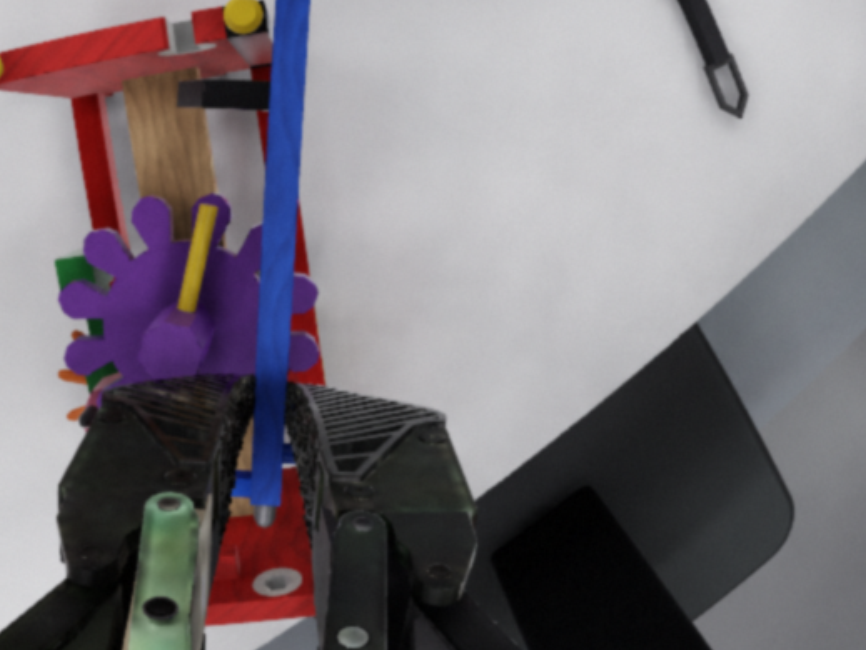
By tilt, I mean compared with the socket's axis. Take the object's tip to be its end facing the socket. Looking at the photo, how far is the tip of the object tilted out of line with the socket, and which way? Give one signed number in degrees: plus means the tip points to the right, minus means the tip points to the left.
-11°

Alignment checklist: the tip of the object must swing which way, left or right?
right

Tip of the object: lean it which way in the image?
Right

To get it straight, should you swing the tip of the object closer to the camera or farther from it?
closer

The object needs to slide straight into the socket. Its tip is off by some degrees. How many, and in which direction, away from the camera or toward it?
2 degrees, away from the camera.

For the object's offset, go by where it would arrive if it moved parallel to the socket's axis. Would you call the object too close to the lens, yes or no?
Yes

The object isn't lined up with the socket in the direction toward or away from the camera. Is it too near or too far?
Too near

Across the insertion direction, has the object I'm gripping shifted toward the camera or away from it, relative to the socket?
It has shifted toward the camera.
